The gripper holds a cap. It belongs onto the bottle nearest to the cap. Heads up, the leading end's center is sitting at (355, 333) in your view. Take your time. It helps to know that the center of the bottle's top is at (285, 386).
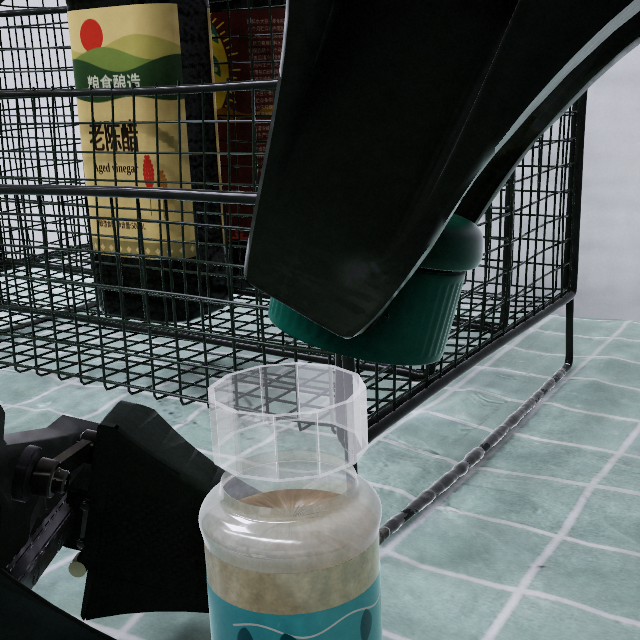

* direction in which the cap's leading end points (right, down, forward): [-0.22, 0.94, 0.25]
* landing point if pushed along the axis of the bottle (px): (357, 396)
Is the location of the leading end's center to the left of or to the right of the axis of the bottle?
right
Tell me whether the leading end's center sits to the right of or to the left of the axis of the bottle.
right
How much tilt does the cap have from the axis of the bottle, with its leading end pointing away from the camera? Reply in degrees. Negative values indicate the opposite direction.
-0.2
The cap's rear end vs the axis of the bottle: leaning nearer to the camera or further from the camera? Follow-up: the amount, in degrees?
further, 0.2°
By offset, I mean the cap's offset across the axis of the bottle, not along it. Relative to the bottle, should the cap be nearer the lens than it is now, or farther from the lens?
Farther
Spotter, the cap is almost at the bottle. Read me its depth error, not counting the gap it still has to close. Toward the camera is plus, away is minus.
+7 mm
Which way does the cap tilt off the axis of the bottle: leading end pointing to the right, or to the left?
left
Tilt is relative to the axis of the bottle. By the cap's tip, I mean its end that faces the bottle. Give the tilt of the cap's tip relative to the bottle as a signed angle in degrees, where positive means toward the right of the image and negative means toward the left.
-15.1°
